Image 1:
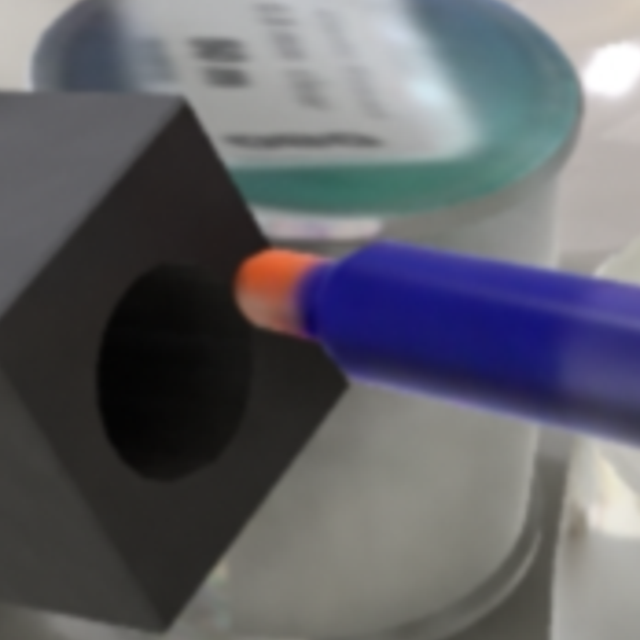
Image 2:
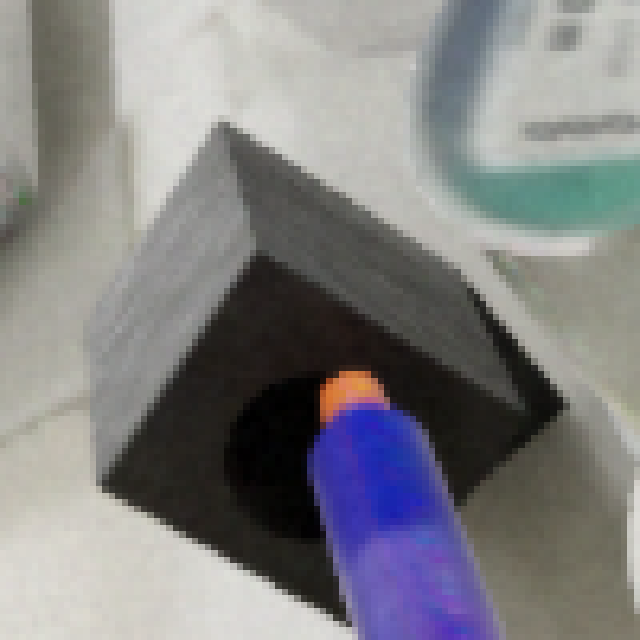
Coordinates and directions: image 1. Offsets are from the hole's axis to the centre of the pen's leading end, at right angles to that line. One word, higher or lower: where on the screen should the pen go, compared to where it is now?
lower
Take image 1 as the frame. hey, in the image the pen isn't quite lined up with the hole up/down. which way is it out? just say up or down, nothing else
up
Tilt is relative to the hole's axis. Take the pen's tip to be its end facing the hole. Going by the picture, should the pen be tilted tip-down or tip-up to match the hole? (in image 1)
tip-down
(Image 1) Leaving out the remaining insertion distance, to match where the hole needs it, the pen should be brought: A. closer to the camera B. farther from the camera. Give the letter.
A
